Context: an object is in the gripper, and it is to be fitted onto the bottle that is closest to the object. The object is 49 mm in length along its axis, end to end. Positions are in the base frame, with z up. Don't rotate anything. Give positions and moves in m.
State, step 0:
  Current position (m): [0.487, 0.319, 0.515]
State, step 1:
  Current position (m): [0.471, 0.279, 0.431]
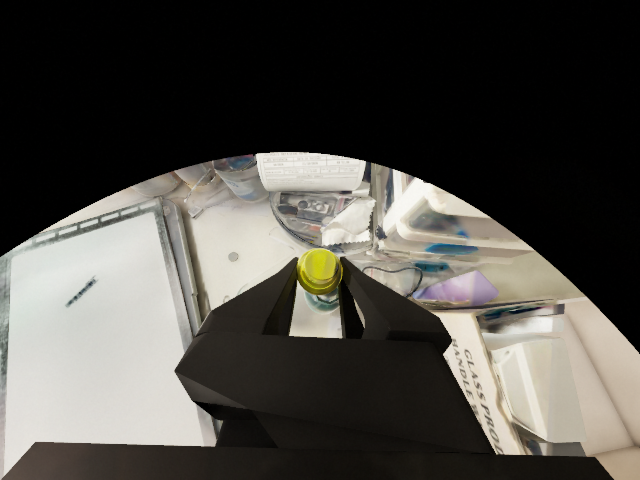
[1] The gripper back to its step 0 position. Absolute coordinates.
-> [0.487, 0.319, 0.515]
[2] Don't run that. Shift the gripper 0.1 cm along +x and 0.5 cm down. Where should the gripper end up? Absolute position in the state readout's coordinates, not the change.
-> [0.472, 0.279, 0.426]
